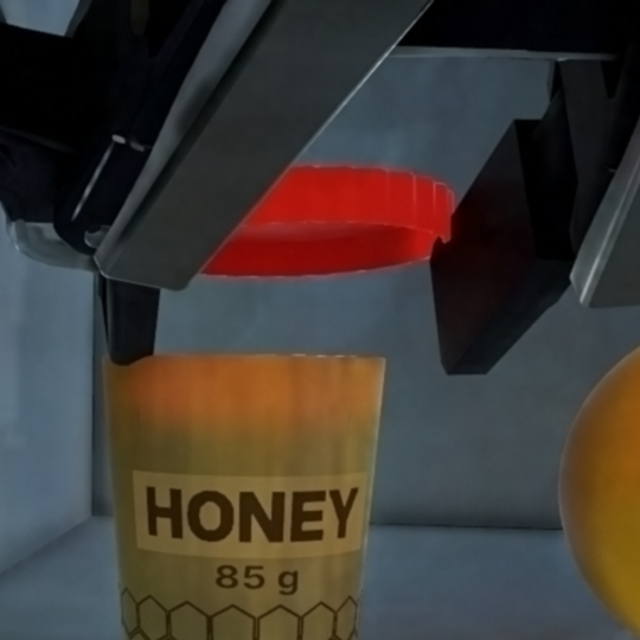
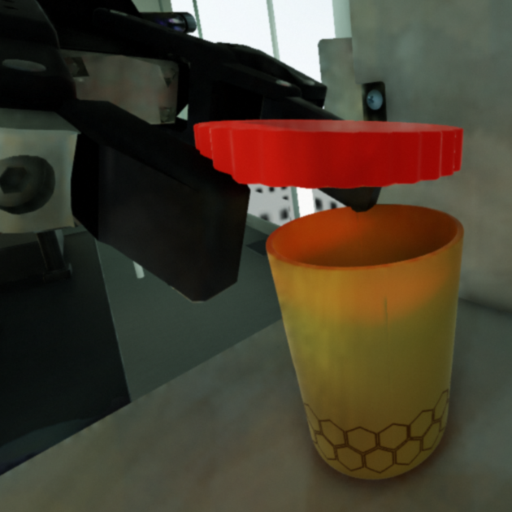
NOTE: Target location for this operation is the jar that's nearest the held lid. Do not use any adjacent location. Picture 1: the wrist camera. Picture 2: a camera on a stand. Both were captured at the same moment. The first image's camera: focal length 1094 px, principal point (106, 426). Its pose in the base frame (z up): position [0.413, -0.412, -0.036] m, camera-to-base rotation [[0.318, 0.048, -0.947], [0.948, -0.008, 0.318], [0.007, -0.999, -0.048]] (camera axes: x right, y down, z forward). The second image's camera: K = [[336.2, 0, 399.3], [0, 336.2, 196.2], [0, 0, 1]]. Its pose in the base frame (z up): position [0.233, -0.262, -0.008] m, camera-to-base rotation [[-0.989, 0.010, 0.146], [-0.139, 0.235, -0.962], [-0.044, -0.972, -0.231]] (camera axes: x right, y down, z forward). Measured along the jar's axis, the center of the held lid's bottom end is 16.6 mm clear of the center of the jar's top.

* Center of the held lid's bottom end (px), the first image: (289, 253)
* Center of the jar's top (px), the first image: (241, 357)
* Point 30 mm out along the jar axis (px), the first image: (244, 169)
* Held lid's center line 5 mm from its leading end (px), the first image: (289, 222)
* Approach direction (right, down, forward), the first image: [-0.01, 1.00, 0.05]
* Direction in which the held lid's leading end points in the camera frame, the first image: [0.01, 1.00, -0.02]
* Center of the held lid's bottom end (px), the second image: (338, 162)
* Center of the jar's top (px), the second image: (367, 227)
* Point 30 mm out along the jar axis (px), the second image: (357, 95)
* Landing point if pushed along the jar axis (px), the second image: (345, 237)
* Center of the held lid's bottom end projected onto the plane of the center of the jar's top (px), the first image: (288, 357)
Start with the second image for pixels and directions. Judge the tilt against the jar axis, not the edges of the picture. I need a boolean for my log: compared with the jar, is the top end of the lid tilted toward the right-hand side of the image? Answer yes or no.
yes
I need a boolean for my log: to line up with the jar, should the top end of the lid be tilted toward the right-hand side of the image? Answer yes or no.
no
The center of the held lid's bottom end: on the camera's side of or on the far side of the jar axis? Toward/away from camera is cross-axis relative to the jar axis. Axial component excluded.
Camera's side
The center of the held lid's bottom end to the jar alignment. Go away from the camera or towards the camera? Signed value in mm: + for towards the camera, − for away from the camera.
-5.4
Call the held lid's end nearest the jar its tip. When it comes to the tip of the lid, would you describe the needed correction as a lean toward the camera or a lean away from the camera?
Toward
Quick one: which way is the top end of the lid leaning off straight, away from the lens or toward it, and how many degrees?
Toward the lens, 1.6°
